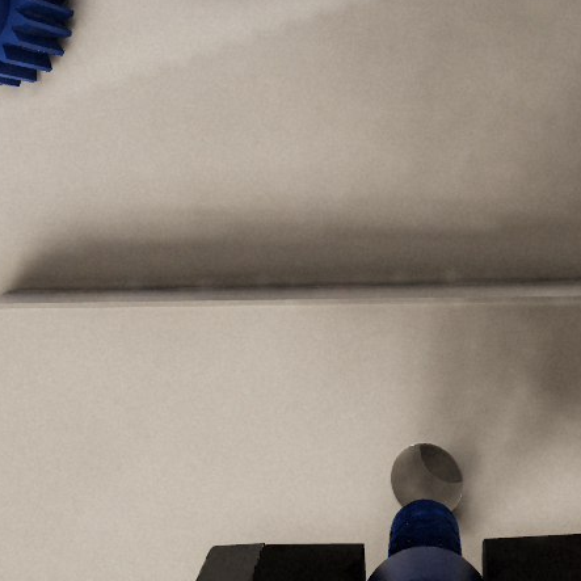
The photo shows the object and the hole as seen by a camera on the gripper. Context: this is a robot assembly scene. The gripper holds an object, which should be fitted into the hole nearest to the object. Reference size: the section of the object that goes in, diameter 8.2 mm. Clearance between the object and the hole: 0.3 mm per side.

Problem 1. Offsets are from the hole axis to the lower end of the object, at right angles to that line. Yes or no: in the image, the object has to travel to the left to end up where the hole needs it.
Yes
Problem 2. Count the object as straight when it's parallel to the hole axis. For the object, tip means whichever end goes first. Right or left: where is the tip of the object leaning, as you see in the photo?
left
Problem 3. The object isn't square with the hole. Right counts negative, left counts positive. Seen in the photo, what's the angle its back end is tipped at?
-15°
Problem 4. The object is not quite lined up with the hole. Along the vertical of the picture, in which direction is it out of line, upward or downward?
Downward
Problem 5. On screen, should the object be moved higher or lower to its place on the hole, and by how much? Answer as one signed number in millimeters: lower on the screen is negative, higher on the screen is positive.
+4.9 mm
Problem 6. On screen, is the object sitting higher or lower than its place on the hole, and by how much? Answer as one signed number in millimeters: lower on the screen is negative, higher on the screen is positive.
-4.9 mm
